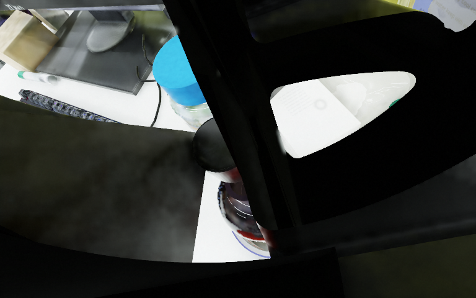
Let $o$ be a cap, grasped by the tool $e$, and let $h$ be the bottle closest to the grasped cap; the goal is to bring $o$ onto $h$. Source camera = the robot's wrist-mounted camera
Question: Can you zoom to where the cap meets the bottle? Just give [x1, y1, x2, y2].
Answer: [190, 90, 320, 220]
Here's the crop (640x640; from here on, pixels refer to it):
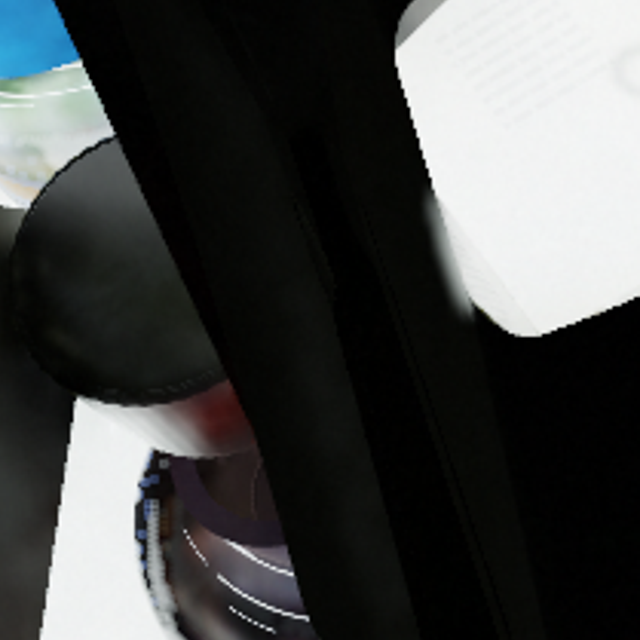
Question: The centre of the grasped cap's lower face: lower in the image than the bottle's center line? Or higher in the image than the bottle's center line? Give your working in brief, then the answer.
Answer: Bottom at [212, 328], bottle at [268, 442]
Gap along the axis ≈ 10.4 mm
Pushed straight on, it lands at [241, 362]
Its miss has a component of 81.7 px up in the image
Scale that way ≈ 8.88 px/mm
Offset = 81.7 / 8.88 = 9.2 mm
Answer: higher
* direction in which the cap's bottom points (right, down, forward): [0.24, 0.35, 0.90]
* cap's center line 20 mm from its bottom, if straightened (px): [141, 243]
